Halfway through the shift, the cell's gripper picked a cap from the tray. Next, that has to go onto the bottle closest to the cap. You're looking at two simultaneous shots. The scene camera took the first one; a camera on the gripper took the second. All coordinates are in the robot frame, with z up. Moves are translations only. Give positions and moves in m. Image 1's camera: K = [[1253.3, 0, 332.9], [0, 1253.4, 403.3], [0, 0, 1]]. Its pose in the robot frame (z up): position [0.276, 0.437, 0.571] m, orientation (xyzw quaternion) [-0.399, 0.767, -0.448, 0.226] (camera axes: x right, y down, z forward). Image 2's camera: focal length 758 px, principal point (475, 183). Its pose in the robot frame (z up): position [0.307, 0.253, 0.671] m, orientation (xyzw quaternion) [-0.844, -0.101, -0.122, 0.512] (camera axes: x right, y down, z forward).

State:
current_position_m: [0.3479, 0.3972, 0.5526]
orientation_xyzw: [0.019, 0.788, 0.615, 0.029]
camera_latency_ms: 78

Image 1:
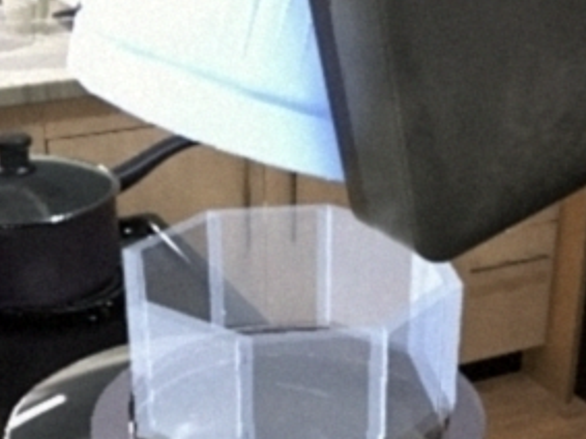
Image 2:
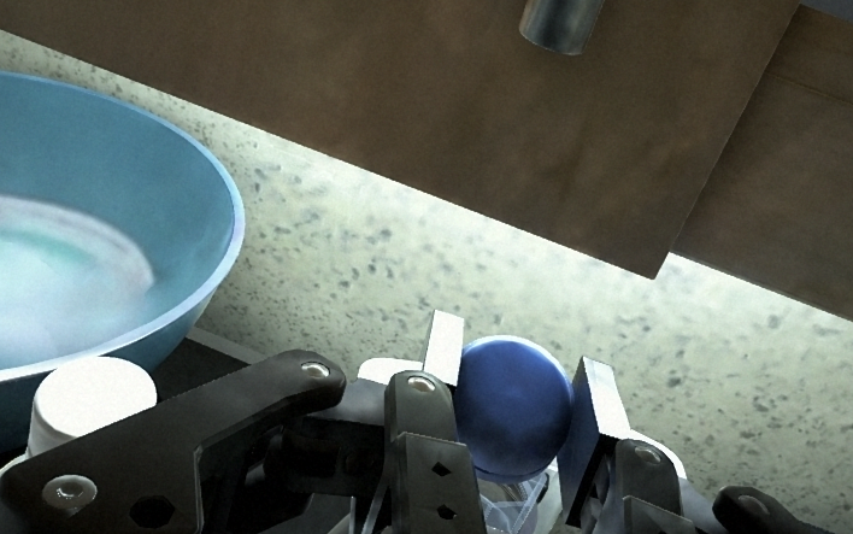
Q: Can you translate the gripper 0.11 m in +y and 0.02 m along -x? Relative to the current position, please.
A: [-0.0200, 0.1100, 0.0000]
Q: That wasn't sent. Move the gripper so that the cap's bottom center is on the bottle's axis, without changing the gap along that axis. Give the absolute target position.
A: [0.3513, 0.3960, 0.5526]
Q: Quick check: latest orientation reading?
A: [0.019, 0.788, 0.615, 0.029]
